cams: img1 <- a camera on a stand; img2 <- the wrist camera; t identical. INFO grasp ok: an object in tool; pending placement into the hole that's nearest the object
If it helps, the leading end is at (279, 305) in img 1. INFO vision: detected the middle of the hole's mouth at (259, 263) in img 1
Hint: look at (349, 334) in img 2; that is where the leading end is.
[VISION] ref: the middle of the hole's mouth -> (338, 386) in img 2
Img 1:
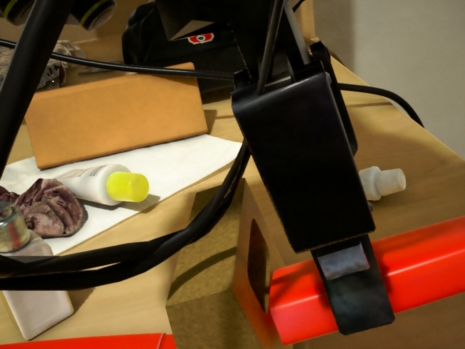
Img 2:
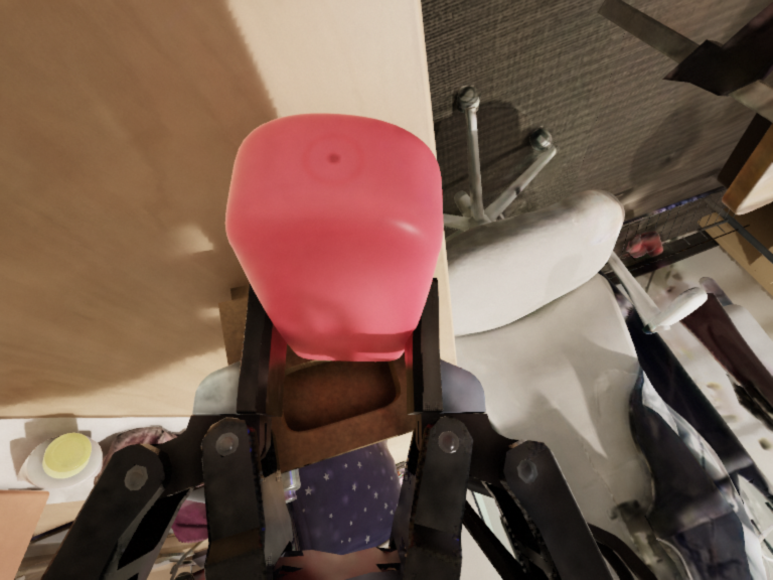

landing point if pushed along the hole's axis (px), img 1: (273, 306)
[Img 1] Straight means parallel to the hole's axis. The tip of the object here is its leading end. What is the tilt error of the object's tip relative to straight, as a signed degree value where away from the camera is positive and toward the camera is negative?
-2.5°
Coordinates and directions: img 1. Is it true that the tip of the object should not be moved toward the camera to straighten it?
Yes
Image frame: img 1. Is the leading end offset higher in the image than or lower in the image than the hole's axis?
lower
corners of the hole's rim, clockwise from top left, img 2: (271, 371), (387, 340), (404, 401), (284, 437)
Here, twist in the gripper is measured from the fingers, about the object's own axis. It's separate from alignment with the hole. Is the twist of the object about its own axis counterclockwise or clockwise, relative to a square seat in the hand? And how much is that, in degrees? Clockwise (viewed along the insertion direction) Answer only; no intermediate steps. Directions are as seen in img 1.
clockwise, 1.1°
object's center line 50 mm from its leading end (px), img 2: (346, 293)
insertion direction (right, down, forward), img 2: [-0.13, 0.34, 0.93]
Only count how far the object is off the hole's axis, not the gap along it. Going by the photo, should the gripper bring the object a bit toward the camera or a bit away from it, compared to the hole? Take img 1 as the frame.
A bit toward the camera, 4 mm.
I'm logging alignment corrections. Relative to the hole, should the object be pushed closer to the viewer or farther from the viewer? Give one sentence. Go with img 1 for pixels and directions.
It should be pushed closer to the viewer.
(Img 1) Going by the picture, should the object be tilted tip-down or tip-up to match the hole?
tip-up
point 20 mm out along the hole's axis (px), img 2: (339, 380)
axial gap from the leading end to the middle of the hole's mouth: 3 mm
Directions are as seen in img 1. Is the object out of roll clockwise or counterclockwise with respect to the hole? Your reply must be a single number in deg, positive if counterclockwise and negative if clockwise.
-17.2
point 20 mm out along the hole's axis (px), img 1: (303, 251)
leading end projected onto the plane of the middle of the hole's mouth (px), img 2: (349, 335)
